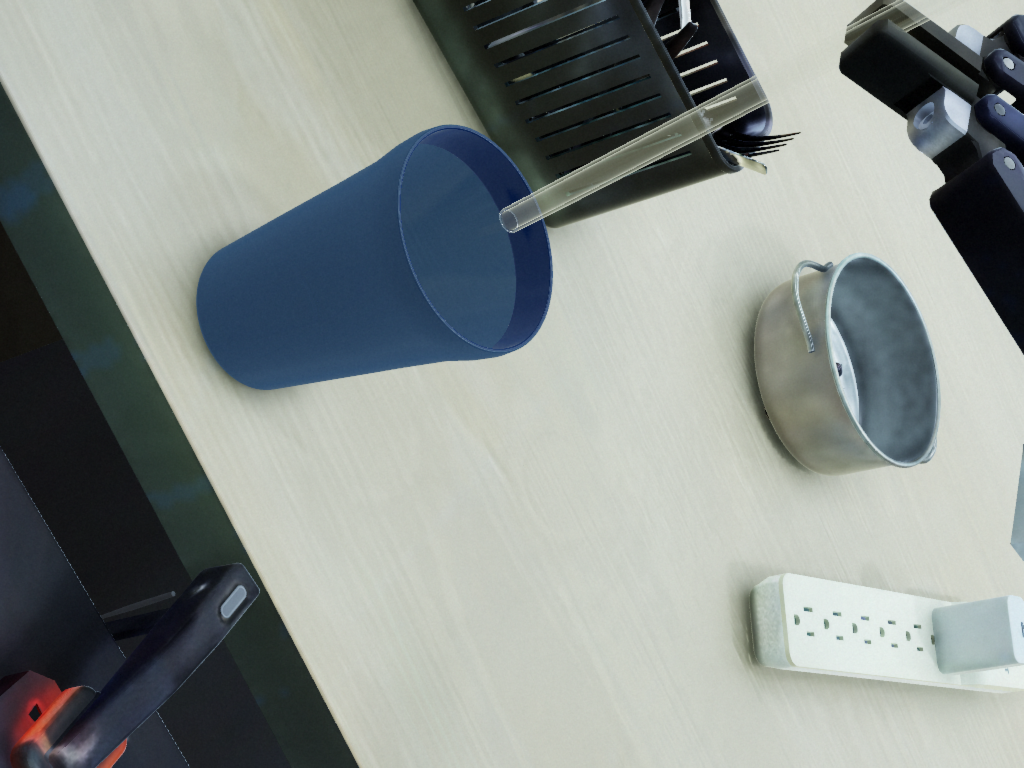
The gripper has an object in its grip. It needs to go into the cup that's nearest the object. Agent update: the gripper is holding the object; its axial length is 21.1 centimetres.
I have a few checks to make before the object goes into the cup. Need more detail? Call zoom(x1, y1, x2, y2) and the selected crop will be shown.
zoom(260, 10, 640, 390)
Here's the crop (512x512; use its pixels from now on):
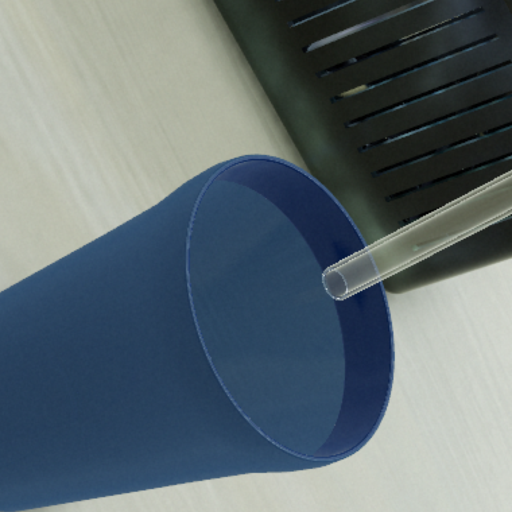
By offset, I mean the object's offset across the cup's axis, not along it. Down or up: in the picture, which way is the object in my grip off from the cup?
up
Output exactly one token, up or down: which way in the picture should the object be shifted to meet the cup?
down
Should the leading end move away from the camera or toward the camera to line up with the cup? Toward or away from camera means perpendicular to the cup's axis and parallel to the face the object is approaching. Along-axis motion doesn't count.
Away
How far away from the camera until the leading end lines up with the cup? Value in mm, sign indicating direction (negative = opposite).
+2.9
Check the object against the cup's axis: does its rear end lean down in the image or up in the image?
Up
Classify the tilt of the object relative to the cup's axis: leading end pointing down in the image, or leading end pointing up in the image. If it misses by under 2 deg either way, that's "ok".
Down
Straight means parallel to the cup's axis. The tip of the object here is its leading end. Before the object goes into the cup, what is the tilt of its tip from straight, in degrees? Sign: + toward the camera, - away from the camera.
-5°
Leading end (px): (334, 284)
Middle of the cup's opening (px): (295, 307)
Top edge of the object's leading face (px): (327, 267)
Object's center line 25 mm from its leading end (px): (401, 249)
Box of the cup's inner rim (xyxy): [190, 160, 390, 454]
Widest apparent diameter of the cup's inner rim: 307 px
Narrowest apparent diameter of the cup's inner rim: 183 px
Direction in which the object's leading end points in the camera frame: [-0.68, 0.29, 0.68]
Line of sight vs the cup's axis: 53 deg
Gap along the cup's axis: 17.0 mm
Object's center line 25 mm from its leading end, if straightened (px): (409, 257)
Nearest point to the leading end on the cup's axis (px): (343, 290)
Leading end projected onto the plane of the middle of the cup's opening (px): (286, 301)
